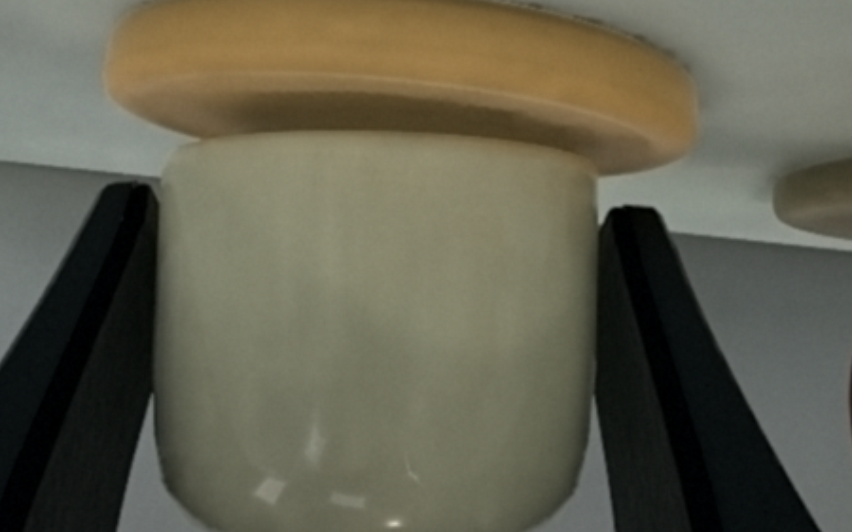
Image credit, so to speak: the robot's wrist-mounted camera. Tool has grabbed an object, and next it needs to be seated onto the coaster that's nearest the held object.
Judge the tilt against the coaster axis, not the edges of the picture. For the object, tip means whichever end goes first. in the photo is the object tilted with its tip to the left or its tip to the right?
left
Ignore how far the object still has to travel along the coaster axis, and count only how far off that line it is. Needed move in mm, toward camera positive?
3 mm
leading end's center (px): [383, 165]
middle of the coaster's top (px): [398, 129]
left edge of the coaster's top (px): [112, 100]
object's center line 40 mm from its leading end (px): [369, 506]
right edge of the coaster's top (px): [681, 158]
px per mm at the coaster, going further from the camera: 1.3
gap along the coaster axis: 4 mm
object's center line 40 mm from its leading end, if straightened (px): [347, 504]
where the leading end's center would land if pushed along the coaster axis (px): [386, 132]
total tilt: 4°
